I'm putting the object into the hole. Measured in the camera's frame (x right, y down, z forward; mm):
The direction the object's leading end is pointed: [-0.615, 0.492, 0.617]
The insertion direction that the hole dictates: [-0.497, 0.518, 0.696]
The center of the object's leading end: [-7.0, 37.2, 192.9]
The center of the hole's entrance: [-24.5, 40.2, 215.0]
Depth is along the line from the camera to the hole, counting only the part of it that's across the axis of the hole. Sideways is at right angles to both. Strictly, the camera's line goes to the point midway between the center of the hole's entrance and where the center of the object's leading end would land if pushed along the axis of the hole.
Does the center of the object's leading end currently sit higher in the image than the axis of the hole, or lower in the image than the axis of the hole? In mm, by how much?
11.1 mm lower

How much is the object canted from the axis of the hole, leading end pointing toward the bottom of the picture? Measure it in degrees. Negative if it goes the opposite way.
-5

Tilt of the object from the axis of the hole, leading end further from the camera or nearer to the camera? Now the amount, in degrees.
7° nearer
